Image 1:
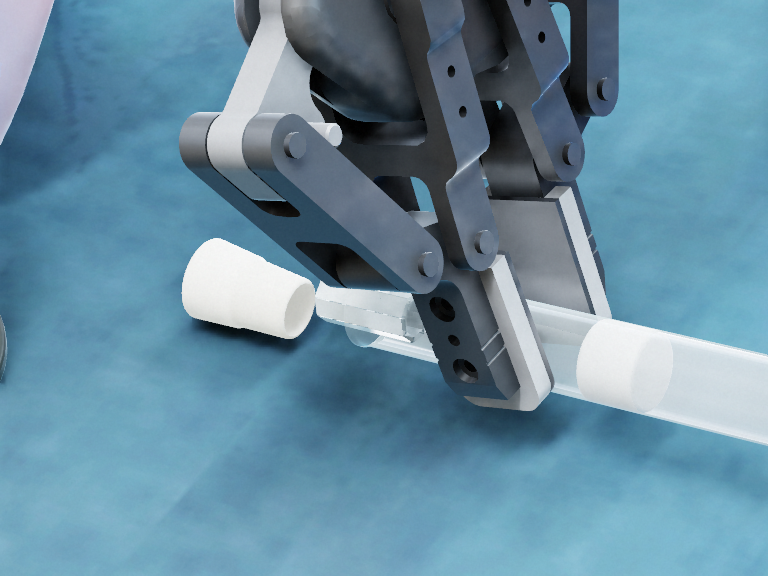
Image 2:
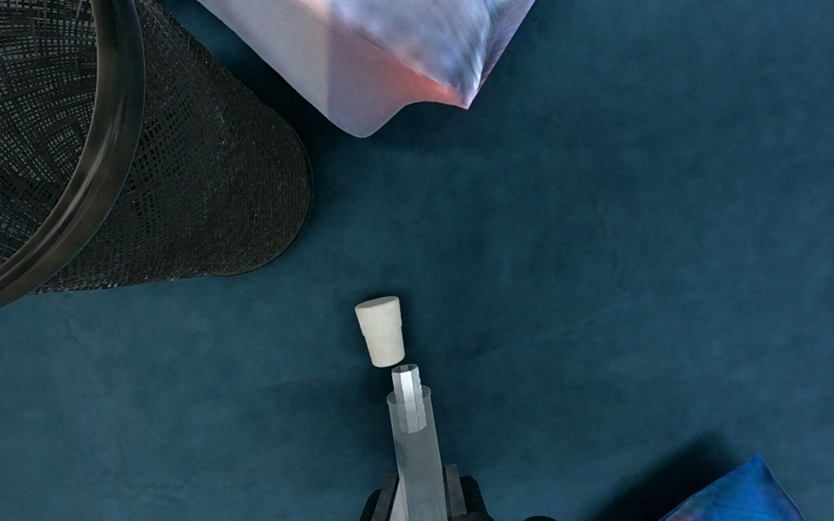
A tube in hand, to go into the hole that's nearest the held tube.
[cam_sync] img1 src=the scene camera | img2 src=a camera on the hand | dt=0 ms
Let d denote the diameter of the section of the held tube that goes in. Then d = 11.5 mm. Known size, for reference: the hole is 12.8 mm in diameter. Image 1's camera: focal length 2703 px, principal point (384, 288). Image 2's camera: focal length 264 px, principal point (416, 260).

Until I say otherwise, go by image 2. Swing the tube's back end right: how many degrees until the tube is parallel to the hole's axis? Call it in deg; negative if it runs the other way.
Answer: 3

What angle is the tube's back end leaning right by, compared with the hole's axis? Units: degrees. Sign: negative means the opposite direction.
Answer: -3

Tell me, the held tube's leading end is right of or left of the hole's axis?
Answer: right

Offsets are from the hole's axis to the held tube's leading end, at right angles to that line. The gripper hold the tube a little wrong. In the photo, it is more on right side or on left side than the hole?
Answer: Right side

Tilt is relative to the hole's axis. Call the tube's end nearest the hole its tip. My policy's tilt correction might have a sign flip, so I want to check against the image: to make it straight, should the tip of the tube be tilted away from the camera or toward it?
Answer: The tip should be tilted toward the camera.

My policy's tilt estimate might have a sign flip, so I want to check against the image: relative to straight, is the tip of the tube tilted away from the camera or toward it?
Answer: The tip is tilted away from the camera.

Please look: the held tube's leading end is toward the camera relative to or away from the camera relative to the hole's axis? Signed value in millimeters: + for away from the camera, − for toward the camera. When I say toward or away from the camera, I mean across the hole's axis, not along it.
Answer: -2.4
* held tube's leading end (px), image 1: (330, 295)
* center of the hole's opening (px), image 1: (299, 309)
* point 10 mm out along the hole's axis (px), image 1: (335, 322)
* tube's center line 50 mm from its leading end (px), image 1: (510, 338)
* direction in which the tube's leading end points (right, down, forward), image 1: [-0.81, -0.19, 0.55]
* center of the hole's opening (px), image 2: (389, 359)
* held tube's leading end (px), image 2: (404, 368)
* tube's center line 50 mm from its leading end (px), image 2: (423, 487)
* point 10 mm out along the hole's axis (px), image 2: (393, 381)
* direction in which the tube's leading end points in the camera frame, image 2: [-0.16, -0.98, 0.10]
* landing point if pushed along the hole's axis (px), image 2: (402, 358)
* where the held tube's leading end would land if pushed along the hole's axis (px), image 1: (313, 290)
